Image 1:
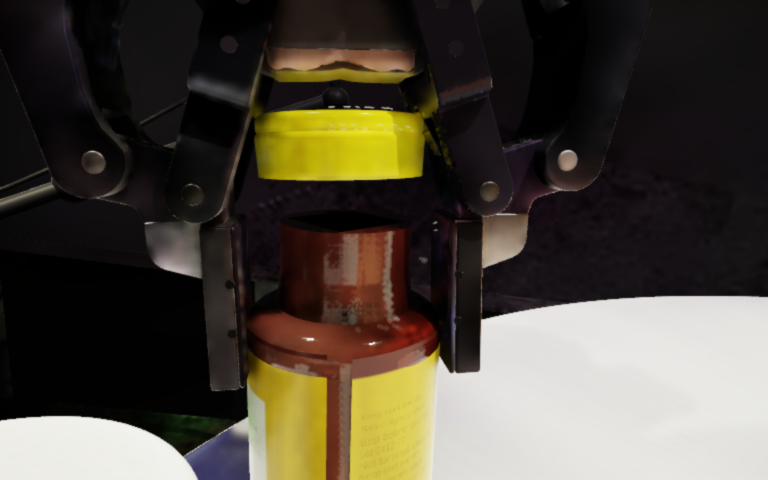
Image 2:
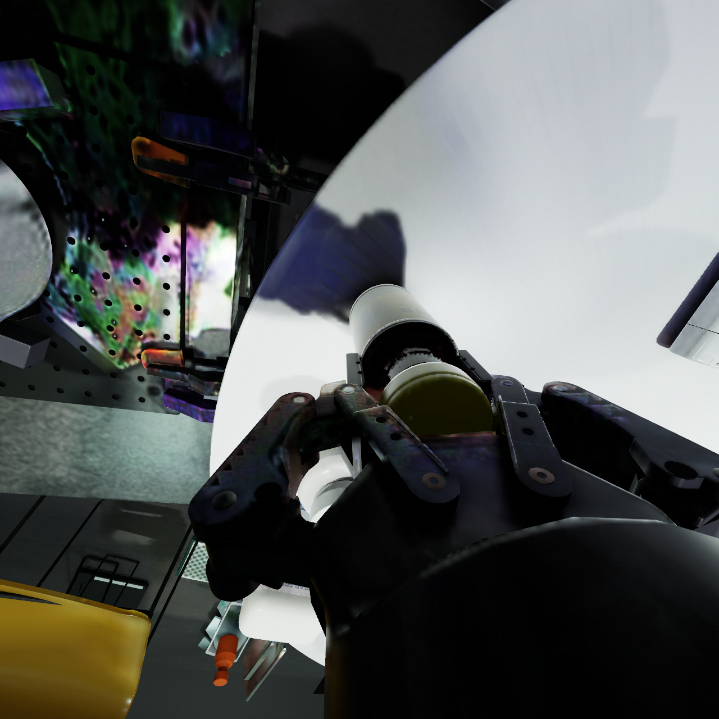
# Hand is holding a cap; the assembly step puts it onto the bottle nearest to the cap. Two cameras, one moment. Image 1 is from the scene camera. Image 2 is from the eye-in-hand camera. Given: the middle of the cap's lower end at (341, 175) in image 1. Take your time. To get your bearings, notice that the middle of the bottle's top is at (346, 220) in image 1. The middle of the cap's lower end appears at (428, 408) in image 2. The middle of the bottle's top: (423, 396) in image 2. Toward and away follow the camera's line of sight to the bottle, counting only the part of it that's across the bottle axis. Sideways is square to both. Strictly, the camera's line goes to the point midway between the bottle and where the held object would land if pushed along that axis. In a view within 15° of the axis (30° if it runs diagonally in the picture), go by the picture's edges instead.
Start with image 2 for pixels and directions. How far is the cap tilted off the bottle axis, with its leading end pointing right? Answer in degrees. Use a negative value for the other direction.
1

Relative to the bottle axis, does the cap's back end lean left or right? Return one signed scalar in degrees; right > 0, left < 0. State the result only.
-1
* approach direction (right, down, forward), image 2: [-0.09, -0.43, 0.90]
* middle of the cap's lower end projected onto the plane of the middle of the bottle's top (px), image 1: (340, 219)

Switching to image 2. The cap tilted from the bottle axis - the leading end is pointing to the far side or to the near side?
far side

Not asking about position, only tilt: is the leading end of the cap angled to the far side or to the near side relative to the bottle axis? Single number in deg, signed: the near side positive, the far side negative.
-3
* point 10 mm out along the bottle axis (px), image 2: (430, 409)
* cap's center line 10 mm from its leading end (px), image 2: (435, 423)
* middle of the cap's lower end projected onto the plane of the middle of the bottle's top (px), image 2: (421, 393)
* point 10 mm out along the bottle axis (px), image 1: (346, 179)
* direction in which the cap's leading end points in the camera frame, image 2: [-0.06, -0.39, 0.92]

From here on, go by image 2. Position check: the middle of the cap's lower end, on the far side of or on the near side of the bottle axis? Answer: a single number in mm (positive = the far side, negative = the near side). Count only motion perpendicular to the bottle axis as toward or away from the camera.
-1.7

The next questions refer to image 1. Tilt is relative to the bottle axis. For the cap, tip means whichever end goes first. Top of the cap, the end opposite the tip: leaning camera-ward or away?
Away

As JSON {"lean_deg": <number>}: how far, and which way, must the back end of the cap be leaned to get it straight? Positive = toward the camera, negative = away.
{"lean_deg": 2}
